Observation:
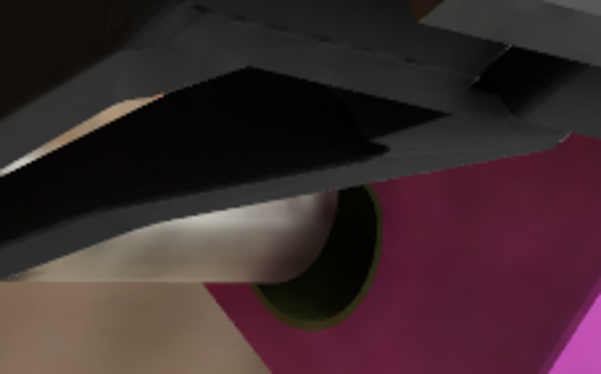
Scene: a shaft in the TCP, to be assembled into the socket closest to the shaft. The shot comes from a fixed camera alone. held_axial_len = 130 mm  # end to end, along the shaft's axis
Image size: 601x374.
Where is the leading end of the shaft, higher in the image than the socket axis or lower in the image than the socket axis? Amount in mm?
Higher, 4.0 mm
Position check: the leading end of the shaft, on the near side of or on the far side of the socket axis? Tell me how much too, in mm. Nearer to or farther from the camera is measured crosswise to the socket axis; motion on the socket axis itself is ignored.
Far side, 1.8 mm
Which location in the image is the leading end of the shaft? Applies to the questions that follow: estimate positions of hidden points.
[284, 188]
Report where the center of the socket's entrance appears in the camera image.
[308, 225]
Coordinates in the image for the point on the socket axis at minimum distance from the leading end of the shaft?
[298, 225]
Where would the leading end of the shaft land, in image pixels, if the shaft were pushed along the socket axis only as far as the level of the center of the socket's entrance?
[294, 188]
